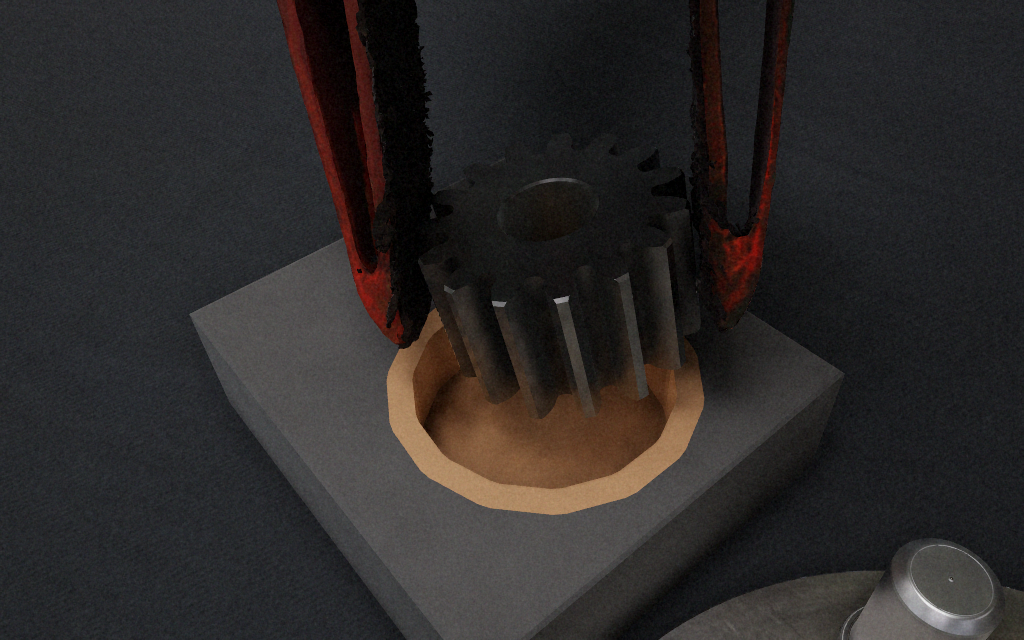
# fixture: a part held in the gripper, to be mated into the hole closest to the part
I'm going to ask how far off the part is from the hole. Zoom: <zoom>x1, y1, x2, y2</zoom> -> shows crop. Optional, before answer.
<zoom>260, 100, 770, 610</zoom>
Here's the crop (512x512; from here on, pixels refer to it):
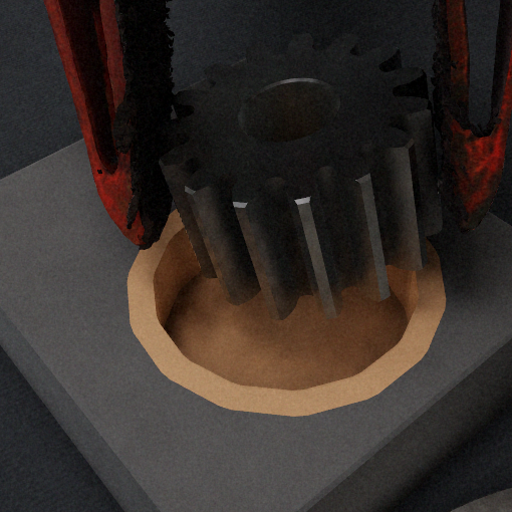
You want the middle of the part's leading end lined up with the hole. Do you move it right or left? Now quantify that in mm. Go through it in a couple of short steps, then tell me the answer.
Lower end at (316, 225), hole at (284, 277)
Gap along the axis ≈ 10.1 mm
Pushed straight in, it lands at (315, 265)
Its miss has a component of 31.5 px right
Scale that way ≈ 5.56 px/mm
Offset = 31.5 / 5.56 = 5.7 mm
=> Left, 5.7 mm
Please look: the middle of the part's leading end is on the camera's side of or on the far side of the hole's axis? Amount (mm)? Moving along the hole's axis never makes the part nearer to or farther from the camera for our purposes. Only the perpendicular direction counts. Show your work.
Lower end at (316, 225), hole at (284, 277)
Gap along the axis ≈ 10.1 mm
Pushed straight in, it lands at (315, 265)
Its miss has a component of 12.7 px away from the camera
Scale that way ≈ 4.15 px/mm
Offset = 12.7 / 4.15 = 3.1 mm
=> Far side, 3.1 mm
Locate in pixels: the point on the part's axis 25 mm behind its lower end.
(288, 109)
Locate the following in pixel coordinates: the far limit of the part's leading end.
(314, 148)
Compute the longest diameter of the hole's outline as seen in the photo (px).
265 px
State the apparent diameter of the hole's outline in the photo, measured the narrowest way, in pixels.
200 px
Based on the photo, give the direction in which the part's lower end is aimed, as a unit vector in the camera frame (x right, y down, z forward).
[0.22, 0.71, 0.67]
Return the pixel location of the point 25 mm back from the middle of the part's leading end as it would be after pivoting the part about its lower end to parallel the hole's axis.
(318, 108)
